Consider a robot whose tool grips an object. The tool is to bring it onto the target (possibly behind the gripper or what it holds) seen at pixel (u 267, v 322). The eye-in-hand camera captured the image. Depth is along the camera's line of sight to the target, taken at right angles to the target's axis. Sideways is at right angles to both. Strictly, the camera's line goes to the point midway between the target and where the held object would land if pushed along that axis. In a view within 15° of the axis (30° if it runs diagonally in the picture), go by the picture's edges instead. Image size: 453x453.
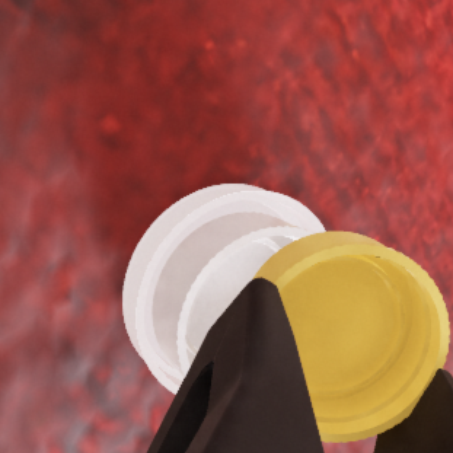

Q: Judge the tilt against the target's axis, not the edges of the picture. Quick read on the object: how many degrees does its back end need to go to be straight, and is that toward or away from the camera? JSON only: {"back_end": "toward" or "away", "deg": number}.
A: {"back_end": "away", "deg": 17}
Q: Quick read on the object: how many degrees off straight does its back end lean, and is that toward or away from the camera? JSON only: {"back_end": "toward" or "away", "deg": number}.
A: {"back_end": "toward", "deg": 17}
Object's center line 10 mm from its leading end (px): (345, 340)
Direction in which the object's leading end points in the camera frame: [-0.26, -0.37, 0.89]
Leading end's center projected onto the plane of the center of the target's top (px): (285, 290)
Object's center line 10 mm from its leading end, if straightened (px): (364, 341)
